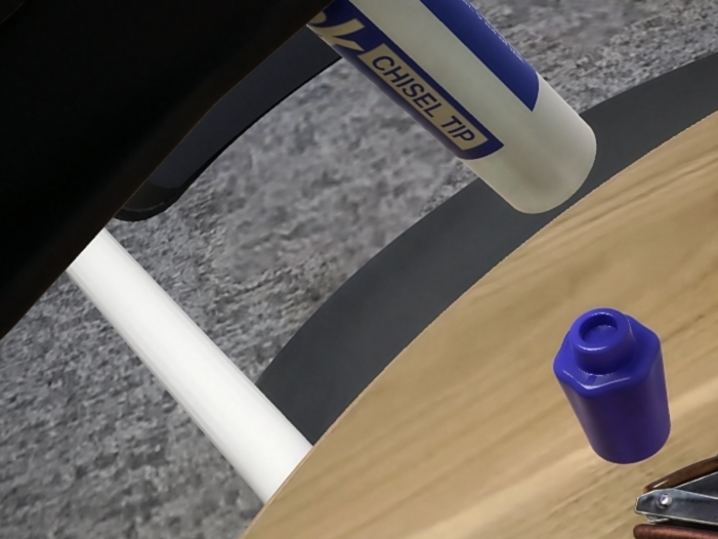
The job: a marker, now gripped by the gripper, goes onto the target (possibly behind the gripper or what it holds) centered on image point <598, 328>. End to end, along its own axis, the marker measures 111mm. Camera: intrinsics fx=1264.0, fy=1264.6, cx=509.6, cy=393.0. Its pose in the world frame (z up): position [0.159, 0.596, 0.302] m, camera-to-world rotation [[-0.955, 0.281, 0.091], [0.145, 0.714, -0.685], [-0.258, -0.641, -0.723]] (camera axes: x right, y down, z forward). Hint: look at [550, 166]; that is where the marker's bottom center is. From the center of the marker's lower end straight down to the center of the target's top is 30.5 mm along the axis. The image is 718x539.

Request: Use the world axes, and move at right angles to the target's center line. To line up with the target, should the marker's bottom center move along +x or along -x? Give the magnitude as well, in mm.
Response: +x, 0.2 mm
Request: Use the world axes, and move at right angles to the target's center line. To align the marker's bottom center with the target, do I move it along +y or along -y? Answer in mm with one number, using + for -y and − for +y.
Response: -7.7
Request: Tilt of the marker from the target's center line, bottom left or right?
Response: right
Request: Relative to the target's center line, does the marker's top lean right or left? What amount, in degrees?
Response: left, 22.1 deg
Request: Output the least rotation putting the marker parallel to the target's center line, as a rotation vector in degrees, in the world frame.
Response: [7, -22, 0]
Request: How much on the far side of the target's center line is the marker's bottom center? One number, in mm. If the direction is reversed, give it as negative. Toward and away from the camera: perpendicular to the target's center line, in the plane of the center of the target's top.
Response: 7.7
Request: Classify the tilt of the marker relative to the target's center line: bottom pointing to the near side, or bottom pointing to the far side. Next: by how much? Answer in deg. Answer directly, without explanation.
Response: far side, 6.6 deg
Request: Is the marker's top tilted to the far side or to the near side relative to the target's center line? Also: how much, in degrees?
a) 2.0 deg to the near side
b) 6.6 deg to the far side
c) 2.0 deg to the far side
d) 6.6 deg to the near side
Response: d
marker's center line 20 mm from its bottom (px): [476, 95]
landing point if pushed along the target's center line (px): [591, 298]
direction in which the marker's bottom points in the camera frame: [0.58, 0.40, 0.71]
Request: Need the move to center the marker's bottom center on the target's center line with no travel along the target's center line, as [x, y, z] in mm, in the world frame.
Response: [0.2, 7.7, 0.0]
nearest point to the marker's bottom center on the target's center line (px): [557, 196]
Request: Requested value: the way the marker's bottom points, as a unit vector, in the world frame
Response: [-0.38, -0.11, -0.92]
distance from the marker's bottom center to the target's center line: 7.7 mm
